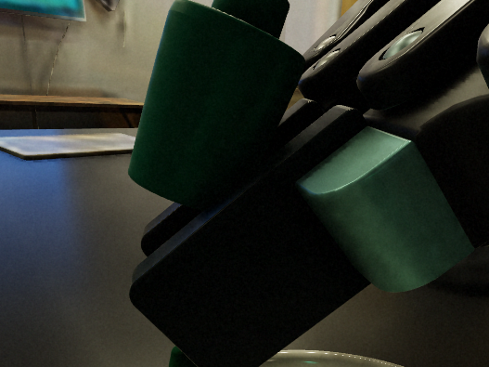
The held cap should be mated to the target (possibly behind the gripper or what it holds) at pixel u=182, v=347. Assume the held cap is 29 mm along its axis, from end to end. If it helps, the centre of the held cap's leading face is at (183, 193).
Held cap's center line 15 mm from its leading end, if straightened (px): (182, 83)
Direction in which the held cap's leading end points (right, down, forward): [-0.37, 0.87, 0.32]
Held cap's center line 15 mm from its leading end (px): (217, 91)
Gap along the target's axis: 0.0252 m

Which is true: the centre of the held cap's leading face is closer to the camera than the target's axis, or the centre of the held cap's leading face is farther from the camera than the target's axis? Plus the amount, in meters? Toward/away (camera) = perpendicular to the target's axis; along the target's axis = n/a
0.0018 m farther

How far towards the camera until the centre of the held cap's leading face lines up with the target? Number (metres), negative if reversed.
0.0018

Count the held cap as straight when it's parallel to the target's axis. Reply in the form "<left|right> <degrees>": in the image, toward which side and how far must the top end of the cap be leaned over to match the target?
left 18

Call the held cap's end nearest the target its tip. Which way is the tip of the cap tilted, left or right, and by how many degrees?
Left, 18 degrees
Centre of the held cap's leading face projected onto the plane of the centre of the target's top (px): (184, 341)
